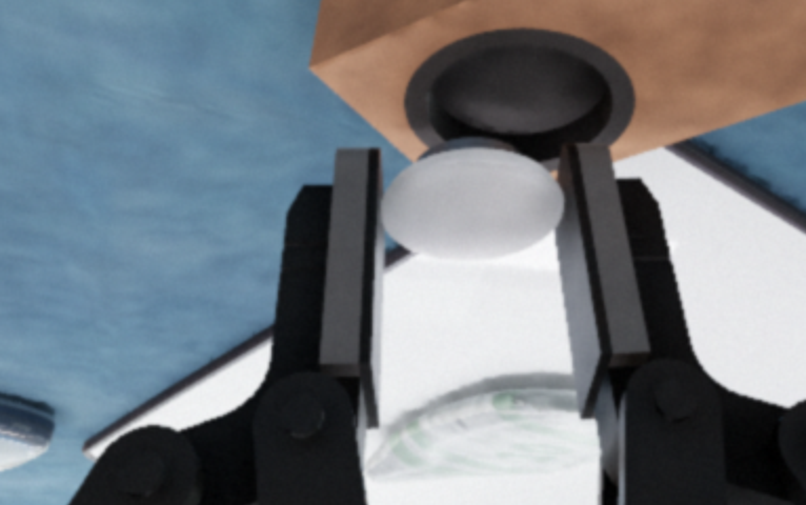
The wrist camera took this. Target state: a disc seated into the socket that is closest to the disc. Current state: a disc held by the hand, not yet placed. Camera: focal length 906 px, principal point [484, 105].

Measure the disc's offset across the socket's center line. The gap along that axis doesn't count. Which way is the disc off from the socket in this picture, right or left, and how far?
Left, 8.3 mm
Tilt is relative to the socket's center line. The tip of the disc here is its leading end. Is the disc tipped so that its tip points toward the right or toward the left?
Its tip points toward the left.
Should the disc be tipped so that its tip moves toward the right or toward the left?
Its tip should move toward the right.
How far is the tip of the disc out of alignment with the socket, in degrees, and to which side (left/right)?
3.7 degrees, left
